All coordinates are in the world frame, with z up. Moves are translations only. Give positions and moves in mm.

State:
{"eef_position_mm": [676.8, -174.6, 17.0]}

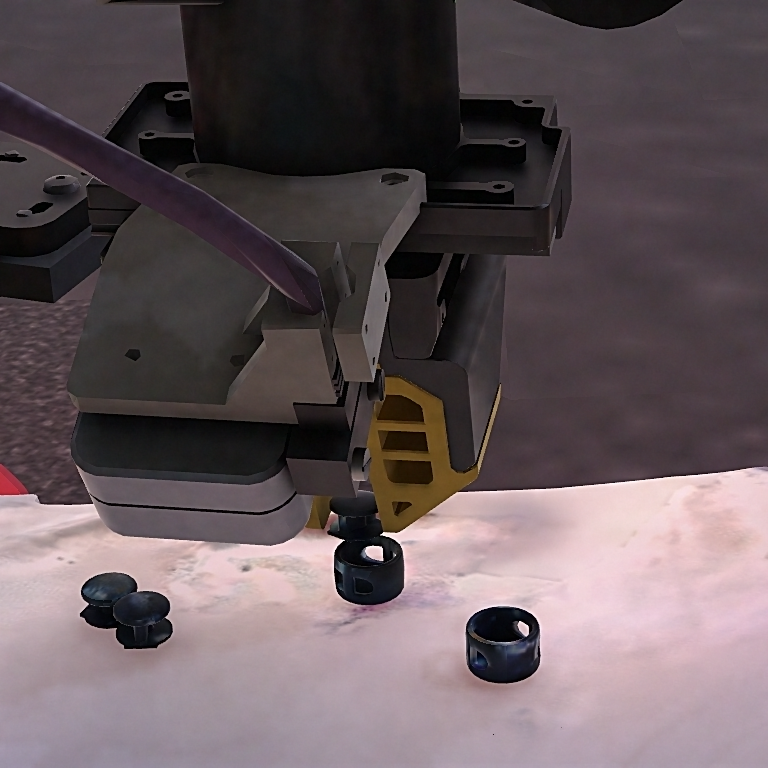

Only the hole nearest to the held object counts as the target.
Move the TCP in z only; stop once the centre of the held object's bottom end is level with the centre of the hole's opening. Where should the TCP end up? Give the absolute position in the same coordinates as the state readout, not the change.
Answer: [676.8, -174.6, 15.5]
